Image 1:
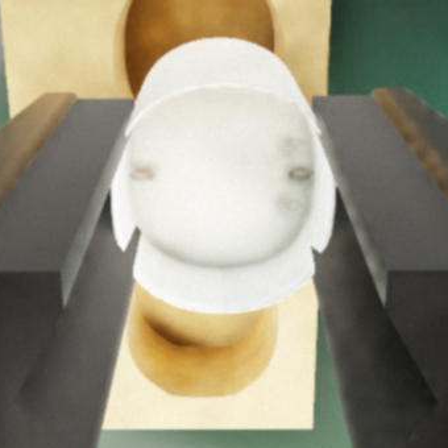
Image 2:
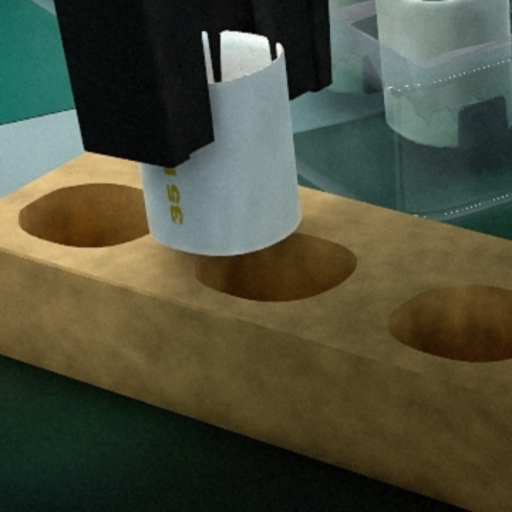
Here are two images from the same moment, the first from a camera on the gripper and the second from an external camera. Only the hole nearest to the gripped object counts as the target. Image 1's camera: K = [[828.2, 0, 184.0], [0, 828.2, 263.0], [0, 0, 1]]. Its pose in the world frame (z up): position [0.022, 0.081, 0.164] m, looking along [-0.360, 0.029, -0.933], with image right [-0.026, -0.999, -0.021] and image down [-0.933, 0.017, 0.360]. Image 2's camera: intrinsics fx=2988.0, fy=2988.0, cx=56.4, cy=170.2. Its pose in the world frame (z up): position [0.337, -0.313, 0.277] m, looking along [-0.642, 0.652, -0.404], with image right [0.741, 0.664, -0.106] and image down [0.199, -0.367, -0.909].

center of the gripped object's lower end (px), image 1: [218, 132]
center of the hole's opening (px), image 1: [198, 69]
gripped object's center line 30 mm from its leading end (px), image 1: [222, 194]
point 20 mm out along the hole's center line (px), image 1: [198, 88]
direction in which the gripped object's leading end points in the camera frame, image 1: [0.02, -0.41, 0.91]
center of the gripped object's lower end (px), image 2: [224, 228]
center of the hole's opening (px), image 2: [273, 265]
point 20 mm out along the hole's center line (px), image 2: [265, 170]
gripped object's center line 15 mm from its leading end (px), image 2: [214, 156]
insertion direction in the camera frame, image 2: [0.11, 0.91, 0.40]
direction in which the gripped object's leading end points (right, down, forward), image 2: [0.14, 0.92, 0.37]
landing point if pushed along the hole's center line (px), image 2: [227, 261]
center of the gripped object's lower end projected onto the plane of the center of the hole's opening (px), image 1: [217, 123]
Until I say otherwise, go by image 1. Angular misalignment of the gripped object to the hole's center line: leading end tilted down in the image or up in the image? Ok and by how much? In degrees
up, 3 degrees
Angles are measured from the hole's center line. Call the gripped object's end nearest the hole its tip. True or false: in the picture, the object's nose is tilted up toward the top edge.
True
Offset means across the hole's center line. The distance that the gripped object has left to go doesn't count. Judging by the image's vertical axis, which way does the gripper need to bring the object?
Up
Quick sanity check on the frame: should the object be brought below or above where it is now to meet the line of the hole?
Above
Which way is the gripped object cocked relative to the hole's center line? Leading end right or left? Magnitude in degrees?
0 degrees
